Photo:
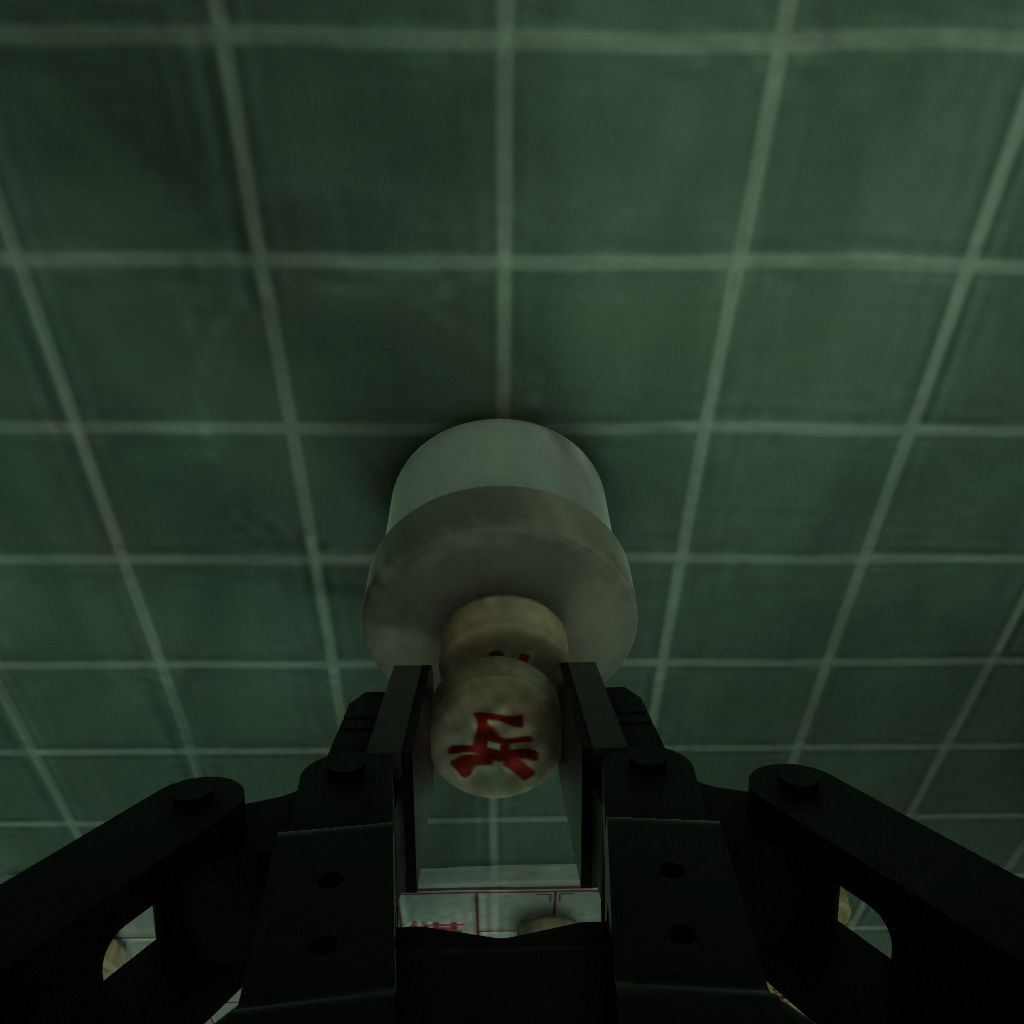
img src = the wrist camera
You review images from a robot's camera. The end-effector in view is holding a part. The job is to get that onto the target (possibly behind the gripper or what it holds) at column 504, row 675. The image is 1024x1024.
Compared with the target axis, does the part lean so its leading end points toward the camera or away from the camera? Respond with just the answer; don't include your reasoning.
away

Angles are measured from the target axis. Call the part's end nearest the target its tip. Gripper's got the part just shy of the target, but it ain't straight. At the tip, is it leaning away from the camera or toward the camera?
Away

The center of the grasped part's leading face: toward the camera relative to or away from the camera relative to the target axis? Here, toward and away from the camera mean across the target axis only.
away

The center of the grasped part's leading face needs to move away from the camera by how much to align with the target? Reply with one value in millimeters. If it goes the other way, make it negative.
-4.5

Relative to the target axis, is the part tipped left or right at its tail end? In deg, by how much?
0.6 degrees right
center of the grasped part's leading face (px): (495,712)
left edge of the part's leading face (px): (429,713)
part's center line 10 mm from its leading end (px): (496,742)
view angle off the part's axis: 31.5 degrees
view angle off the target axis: 48.2 degrees
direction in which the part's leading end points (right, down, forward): [-0.03, -0.31, 0.95]
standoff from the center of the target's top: 5.2 mm
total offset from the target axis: 4.8 mm
